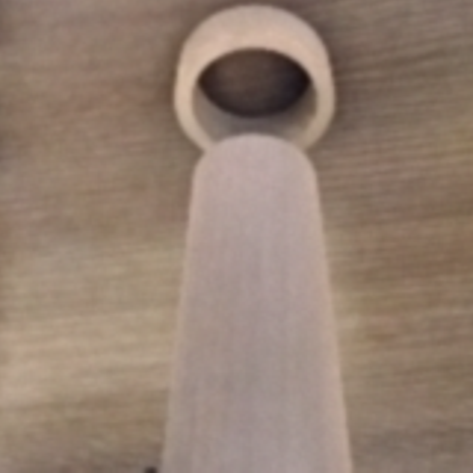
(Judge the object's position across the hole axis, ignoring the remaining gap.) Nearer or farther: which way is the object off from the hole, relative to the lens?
Farther

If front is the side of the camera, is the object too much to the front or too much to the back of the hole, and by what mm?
Too much to the back, 13.5 mm.
